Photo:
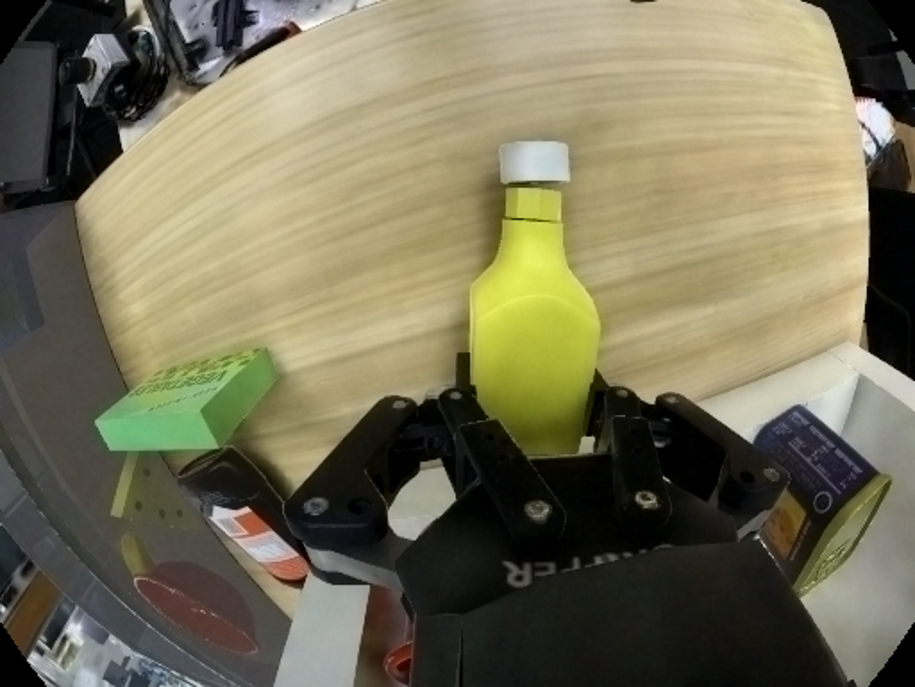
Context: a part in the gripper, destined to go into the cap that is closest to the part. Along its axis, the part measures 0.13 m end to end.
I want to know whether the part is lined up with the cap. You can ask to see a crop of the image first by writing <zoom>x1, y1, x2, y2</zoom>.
<zoom>420, 160, 660, 400</zoom>
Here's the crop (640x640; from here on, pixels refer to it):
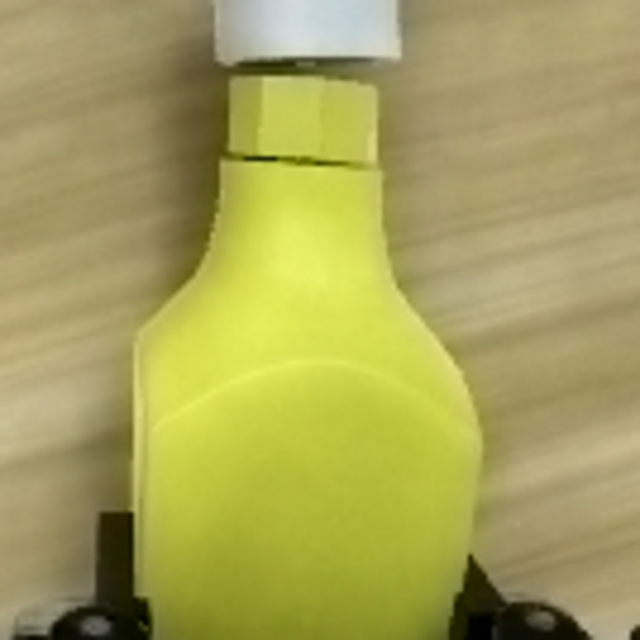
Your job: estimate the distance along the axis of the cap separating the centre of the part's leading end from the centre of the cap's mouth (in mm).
3.4
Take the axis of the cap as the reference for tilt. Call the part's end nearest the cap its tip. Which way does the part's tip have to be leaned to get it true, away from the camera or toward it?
Toward
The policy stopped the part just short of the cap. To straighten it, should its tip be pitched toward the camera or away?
Its tip should be pitched toward the camera.
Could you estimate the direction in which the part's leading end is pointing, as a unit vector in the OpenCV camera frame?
[0.02, -0.94, -0.34]
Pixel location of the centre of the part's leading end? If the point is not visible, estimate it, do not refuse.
(306, 82)
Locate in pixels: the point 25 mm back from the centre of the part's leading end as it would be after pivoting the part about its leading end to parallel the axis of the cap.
(313, 249)
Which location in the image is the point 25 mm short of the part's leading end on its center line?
(299, 250)
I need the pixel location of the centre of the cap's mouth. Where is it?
(309, 60)
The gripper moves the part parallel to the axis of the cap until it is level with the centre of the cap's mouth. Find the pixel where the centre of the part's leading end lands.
(305, 59)
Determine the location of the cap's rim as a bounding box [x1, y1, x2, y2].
[230, 57, 388, 63]
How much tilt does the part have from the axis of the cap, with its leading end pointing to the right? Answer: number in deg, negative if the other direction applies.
5
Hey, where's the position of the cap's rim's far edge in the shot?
(309, 62)
